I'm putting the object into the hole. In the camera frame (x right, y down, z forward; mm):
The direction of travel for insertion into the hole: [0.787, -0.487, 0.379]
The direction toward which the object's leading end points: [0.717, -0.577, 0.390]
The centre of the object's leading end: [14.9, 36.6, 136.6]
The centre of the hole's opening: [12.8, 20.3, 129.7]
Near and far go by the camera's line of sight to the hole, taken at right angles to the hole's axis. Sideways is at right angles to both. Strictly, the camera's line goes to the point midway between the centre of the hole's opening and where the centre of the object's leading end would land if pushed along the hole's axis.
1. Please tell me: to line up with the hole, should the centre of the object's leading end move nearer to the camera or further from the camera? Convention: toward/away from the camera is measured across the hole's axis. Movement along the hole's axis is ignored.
nearer
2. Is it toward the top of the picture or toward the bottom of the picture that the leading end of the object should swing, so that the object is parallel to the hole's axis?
down
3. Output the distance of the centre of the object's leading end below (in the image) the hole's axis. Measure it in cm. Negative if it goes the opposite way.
1.24
